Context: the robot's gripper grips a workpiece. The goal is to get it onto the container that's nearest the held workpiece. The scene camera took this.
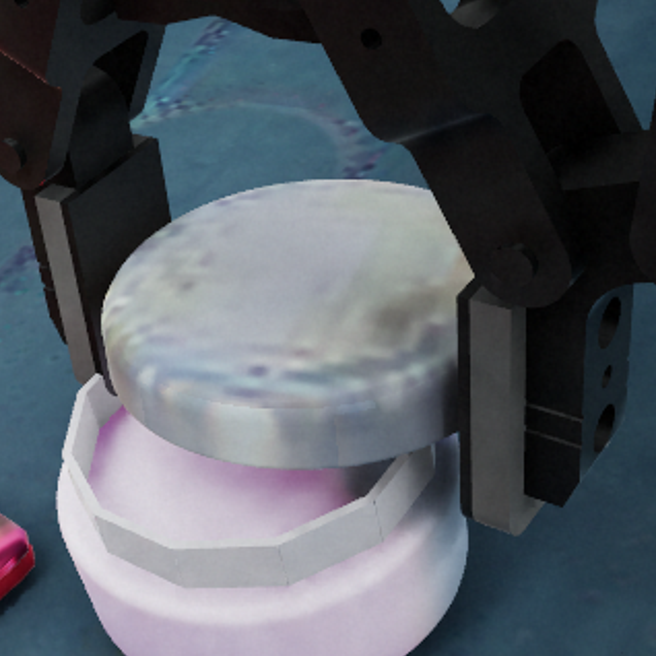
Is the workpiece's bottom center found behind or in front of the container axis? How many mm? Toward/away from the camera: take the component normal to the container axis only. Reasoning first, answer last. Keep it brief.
Bottom at (312, 337), container at (240, 410)
Gap along the axis ≈ 5.5 mm
Pushed straight on, it lands at (318, 365)
Its miss has a component of 27.2 px away from the viewer
Scale that way ≈ 4.49 px/mm
Offset = 27.2 / 4.49 = 6.1 mm
Answer: behind, 6.1 mm
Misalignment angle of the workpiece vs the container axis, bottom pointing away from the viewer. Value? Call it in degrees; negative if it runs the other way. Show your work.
Bottom at (312, 337)
10 mm back along its center line: (306, 279)
If it were straight, that would be at (301, 284)
The difference has a component of 3.3 px away from the viewer
At about 4.25 px/mm, that's 3.3 / 4.25 = 0.8 mm
Its tail end leans asin(0.8 / 10) = 5° that way, so its bottom points toward the viewer
Answer: -5
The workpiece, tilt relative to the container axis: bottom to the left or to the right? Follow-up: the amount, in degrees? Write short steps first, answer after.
Bottom at (312, 337)
10 mm back along its center line: (306, 279)
If it were straight, that would be at (301, 284)
The difference has a component of 6.4 px to the right
At about 7.18 px/mm, that's 6.4 / 7.18 = 0.9 mm
Its tail end leans asin(0.9 / 10) = 5° that way, so its bottom points to the left
Answer: left, 5°
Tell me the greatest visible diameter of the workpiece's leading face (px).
420 px
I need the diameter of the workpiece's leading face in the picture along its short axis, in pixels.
238 px
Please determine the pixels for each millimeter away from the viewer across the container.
4.6
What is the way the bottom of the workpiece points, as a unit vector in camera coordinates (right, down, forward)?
[0.20, 0.84, 0.51]
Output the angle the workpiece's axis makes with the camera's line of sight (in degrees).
56°
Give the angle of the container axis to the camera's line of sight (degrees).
48°
